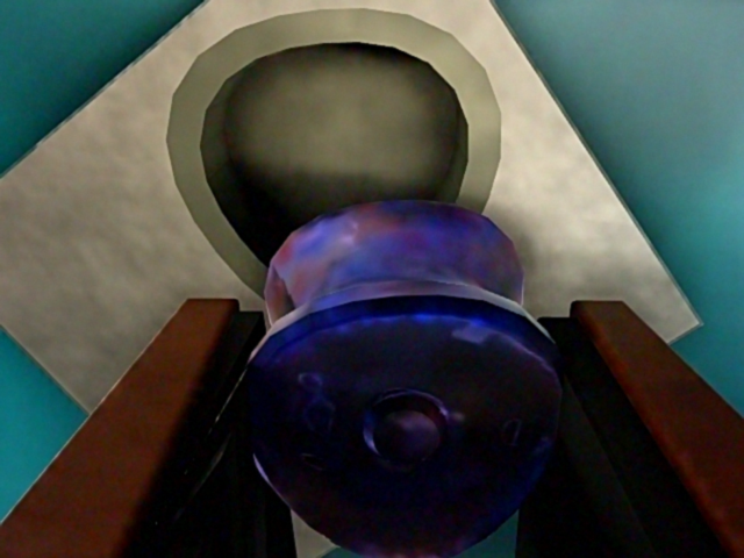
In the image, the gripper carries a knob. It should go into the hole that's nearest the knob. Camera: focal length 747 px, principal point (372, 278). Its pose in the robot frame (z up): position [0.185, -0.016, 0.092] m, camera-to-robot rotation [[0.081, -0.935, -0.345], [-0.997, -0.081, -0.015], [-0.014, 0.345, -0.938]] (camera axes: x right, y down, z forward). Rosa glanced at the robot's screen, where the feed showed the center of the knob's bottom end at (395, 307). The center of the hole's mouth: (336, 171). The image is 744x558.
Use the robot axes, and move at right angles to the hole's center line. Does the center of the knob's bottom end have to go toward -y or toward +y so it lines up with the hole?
+y
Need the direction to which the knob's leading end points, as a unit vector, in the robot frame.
[0.06, 0.03, -1.00]
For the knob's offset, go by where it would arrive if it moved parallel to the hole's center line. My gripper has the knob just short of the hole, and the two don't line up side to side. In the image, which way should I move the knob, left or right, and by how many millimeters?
Left, 6.6 mm
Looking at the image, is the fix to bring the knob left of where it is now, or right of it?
The fix is to bring it left.
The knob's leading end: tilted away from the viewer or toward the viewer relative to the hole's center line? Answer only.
Toward
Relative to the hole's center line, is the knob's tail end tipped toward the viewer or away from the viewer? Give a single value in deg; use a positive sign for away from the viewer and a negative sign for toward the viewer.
4
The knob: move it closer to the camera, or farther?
Closer
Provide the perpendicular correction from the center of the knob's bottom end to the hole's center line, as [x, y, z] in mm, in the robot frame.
[11.3, 6.7, 0.0]
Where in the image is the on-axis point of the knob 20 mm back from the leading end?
(405, 431)
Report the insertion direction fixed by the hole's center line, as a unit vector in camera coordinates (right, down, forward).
[0.01, -0.35, 0.94]
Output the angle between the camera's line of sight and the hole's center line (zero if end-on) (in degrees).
12°
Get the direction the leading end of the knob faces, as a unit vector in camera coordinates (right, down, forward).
[-0.01, -0.40, 0.91]
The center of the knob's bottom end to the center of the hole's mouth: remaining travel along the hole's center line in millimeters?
Can't tell exactly when looking along the axis: probably 4 to 15 mm. A look from the side would settle it.
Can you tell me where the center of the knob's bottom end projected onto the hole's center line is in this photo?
(332, 185)
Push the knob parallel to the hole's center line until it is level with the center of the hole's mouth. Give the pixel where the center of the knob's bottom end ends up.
(394, 285)
